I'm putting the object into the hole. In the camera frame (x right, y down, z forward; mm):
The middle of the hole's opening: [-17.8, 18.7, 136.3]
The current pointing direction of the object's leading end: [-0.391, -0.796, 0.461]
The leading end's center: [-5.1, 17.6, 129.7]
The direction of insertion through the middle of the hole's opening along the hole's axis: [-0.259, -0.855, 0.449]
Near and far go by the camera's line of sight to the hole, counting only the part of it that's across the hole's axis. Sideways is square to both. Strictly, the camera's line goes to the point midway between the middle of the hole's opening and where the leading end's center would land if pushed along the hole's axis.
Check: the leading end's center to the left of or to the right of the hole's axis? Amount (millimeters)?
right, 11.7 mm
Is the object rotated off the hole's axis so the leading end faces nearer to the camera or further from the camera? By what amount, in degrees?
further, 2°
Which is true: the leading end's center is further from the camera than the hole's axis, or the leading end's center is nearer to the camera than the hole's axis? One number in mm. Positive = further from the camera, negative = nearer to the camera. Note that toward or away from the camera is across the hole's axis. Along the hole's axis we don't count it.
-6.2
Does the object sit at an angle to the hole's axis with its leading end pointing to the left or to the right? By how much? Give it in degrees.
left, 8°
